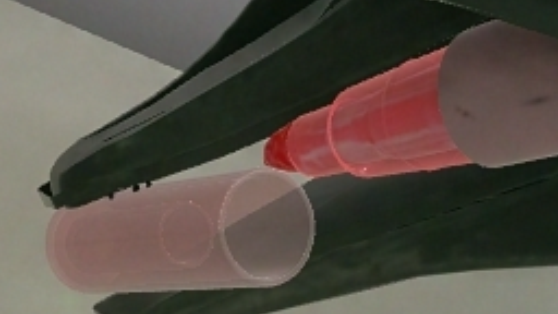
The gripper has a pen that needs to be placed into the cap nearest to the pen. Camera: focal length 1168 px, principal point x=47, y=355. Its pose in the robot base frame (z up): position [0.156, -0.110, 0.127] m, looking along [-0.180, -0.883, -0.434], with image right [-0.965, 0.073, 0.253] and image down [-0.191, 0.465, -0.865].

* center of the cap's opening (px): x=267, y=226
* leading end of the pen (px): x=266, y=155
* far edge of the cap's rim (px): x=308, y=220
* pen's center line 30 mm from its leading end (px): x=522, y=83
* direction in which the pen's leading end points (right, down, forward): [-0.50, 0.04, 0.87]
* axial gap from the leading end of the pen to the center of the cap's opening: 4.9 mm
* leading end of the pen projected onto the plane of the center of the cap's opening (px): x=238, y=160
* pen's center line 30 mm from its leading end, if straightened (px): x=501, y=111

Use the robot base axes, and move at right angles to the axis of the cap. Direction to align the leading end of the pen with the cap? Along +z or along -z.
-z

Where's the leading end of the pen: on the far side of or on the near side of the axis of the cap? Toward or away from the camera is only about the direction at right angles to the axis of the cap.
near side

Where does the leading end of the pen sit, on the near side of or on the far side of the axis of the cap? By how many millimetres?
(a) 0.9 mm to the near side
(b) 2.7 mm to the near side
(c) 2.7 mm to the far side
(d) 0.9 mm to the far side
b

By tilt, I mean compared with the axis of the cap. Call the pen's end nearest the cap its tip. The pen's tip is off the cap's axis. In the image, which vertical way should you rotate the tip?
Up

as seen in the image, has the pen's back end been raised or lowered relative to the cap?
it's been raised.

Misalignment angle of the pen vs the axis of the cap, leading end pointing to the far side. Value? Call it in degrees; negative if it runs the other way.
-5

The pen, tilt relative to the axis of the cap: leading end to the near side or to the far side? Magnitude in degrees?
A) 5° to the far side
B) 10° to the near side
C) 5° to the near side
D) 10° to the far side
C

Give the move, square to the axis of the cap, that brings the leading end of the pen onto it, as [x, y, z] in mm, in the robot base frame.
[-4.9, 1.6, -5.7]

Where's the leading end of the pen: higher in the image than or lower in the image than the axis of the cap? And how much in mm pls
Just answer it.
higher, 7.2 mm

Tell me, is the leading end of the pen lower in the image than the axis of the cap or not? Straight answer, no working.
no

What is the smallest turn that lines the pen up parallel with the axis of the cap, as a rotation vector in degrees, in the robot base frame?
[-5, 0, -4]
